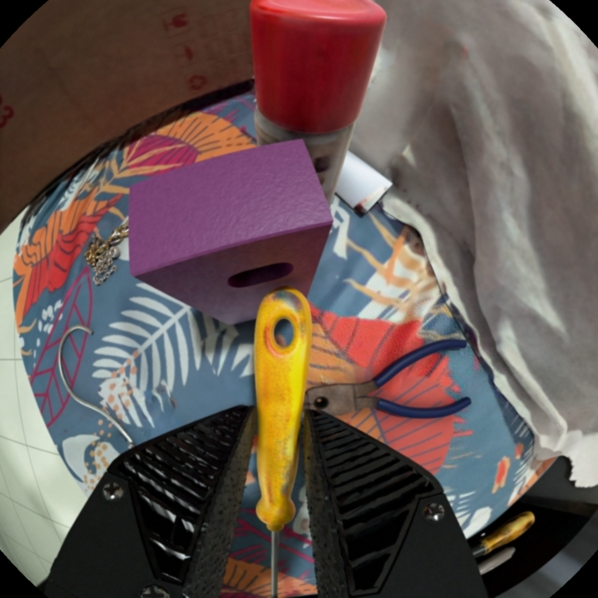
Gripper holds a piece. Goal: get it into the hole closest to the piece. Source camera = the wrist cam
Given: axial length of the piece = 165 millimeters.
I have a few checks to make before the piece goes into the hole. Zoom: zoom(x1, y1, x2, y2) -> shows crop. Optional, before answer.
zoom(190, 210, 480, 500)
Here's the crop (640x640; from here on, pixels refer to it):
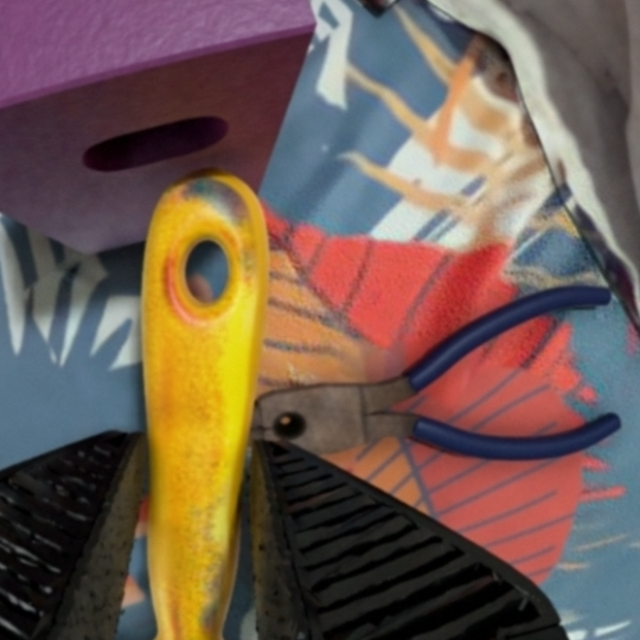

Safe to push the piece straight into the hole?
Not yet. Swing the piece's rear end 18.0° to the right and 4.2° toward the viewer, pivoting on its leading end. Move the piece 7 mm to the left and 12 mm toward the viewer. Then push it straight in.

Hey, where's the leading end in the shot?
(212, 167)

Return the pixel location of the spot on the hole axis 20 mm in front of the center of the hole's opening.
(191, 289)

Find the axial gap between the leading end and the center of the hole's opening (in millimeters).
2

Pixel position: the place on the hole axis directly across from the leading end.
(159, 159)

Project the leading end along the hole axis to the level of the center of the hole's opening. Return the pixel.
(209, 155)
